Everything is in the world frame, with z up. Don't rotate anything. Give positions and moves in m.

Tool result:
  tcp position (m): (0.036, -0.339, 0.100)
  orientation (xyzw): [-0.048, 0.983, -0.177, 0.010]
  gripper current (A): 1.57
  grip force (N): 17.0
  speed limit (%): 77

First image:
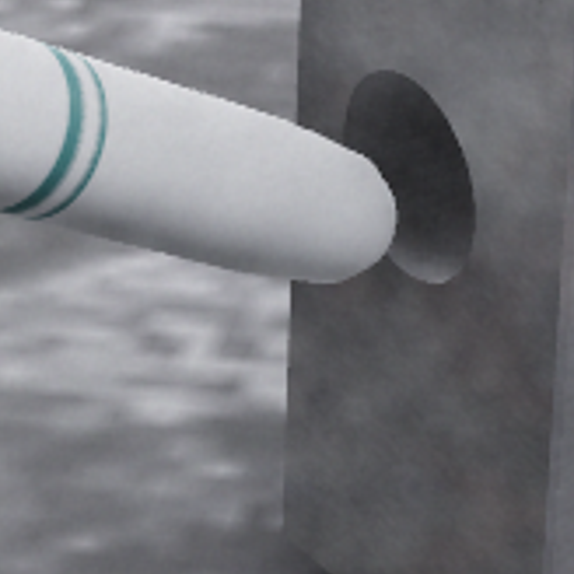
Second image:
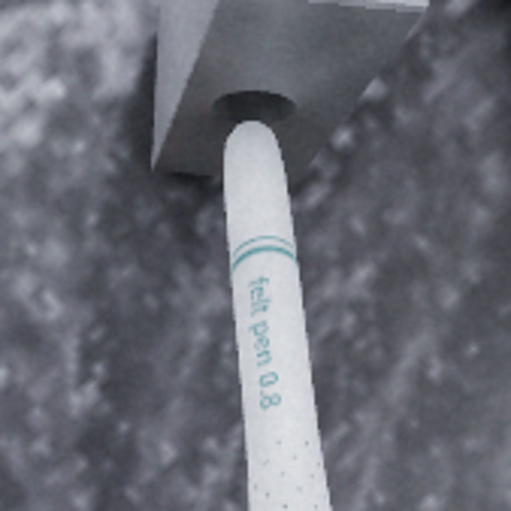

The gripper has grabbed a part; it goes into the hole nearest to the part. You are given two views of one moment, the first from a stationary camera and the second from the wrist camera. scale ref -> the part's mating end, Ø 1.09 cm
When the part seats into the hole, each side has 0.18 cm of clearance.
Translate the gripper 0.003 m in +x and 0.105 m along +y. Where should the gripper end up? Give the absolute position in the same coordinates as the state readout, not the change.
(0.039, -0.234, 0.100)
